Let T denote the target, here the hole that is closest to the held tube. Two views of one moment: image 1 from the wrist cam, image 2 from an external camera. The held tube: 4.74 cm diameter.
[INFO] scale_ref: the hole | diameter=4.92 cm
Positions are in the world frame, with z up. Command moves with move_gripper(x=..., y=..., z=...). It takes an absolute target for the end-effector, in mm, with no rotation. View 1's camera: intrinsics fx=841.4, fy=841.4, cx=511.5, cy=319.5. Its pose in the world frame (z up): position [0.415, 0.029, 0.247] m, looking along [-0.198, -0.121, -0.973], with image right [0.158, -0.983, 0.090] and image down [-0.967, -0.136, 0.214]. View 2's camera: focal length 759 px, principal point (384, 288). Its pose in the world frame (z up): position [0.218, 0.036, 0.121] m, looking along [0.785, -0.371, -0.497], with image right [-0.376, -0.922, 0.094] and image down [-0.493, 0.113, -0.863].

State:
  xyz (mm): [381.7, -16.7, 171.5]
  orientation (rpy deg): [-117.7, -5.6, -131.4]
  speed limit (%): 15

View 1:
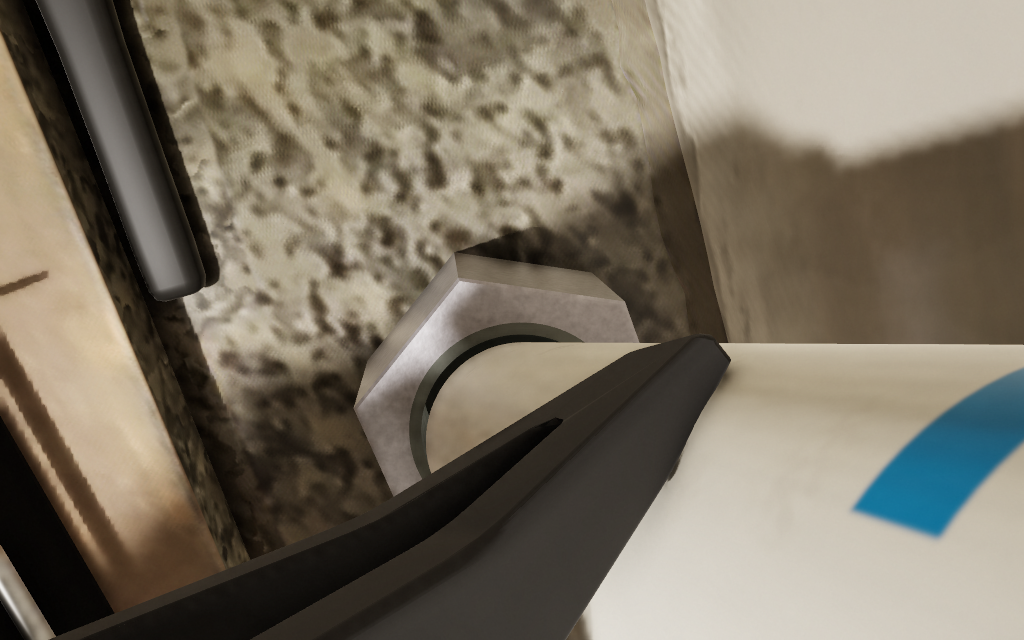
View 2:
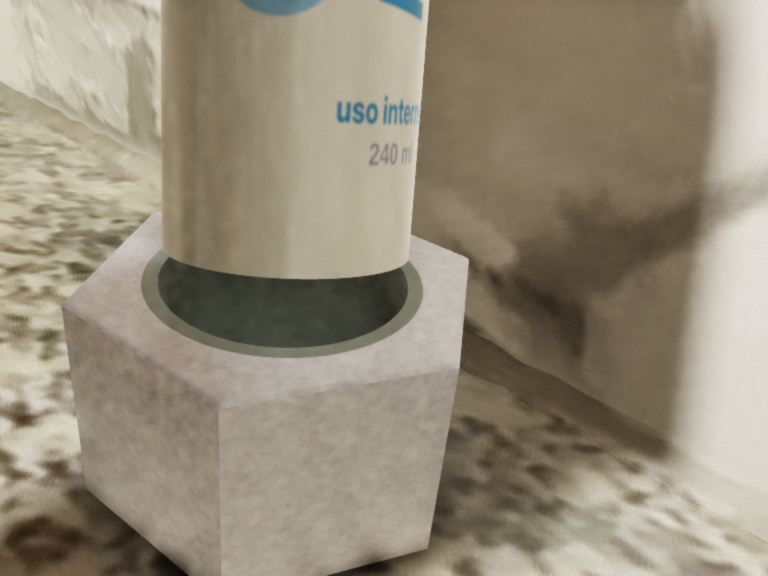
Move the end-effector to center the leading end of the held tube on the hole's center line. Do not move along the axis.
move_gripper(x=381.8, y=-16.5, z=171.5)
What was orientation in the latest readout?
[-117.7, -5.6, -131.4]
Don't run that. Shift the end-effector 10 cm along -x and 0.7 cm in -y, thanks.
move_gripper(x=281.7, y=-23.7, z=171.5)
